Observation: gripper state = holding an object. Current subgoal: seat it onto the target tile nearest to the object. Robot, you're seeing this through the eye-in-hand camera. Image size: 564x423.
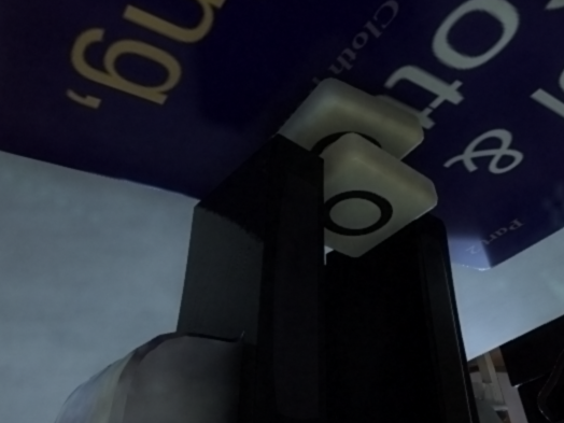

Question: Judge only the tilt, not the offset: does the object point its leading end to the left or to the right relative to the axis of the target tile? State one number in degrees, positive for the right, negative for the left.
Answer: 1
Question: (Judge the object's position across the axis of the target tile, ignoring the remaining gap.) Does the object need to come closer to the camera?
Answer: Yes.
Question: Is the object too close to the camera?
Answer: No.
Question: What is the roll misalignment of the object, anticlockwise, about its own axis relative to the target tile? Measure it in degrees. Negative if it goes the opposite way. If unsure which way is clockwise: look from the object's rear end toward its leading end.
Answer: -7
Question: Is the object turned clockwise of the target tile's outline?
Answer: Yes.
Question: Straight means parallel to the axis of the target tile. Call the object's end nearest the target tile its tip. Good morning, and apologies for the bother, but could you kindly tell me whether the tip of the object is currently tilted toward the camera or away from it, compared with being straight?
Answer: Away
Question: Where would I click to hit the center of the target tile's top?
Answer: [345, 155]
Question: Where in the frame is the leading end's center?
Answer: [352, 191]
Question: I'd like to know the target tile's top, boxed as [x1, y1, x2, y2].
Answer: [260, 94, 430, 201]
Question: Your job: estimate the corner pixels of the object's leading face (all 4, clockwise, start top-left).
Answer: [264, 200], [349, 127], [437, 182], [353, 241]
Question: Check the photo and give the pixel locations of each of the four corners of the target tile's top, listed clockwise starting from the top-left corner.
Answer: [330, 94], [430, 138], [356, 201], [260, 172]
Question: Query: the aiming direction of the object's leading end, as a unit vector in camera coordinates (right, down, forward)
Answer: [-0.13, -0.75, 0.64]
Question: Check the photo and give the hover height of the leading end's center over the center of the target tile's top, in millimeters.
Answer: 5.2 mm
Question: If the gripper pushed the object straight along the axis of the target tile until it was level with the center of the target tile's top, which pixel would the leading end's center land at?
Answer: [347, 165]
